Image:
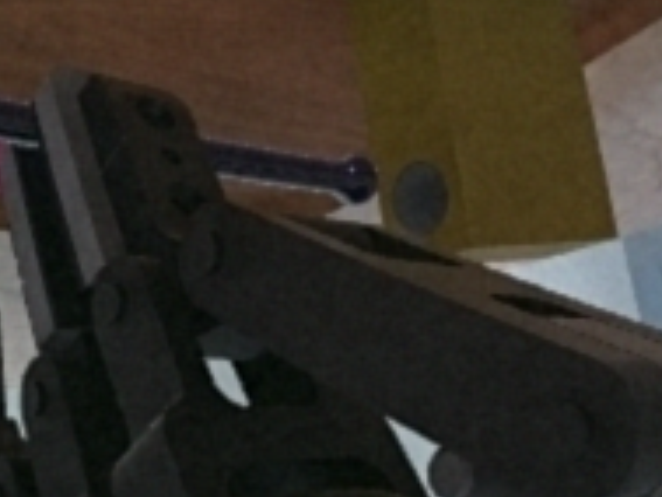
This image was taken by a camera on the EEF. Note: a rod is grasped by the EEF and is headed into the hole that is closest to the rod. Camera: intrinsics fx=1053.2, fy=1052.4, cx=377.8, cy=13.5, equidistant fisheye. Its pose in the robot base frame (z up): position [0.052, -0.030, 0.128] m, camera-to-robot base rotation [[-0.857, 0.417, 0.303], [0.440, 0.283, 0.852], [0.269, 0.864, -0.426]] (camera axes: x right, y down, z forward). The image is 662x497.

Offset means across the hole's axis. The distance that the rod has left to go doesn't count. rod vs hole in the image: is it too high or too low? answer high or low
high

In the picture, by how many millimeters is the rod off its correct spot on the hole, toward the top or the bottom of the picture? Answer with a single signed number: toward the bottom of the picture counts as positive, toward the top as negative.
-3.2 mm

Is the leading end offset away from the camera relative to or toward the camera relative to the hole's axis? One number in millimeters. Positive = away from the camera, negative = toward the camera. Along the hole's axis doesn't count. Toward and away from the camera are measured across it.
-4.0

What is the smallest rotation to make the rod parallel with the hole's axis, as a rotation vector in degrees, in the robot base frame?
[-4, -1, 2]

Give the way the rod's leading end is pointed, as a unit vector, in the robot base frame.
[-0.27, 0.96, 0.07]

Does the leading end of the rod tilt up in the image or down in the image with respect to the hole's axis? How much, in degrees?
down, 5 degrees

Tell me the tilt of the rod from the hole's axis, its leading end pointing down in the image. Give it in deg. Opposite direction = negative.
5

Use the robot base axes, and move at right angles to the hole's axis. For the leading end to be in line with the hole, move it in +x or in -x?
+x

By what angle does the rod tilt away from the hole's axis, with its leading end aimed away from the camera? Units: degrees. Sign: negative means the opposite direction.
1

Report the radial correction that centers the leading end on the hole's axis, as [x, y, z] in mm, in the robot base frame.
[4.7, 1.6, 1.3]

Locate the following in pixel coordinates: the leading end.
(369, 182)

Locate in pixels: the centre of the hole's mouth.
(419, 198)

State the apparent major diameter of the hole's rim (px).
69 px

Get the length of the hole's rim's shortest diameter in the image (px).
52 px

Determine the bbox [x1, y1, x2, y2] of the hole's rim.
[393, 164, 446, 233]

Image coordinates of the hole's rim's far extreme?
(393, 198)

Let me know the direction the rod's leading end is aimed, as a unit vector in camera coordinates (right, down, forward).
[0.67, 0.22, 0.71]

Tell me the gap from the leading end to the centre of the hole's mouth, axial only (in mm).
19.5 mm

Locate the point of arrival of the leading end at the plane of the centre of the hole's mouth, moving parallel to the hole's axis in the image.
(434, 184)
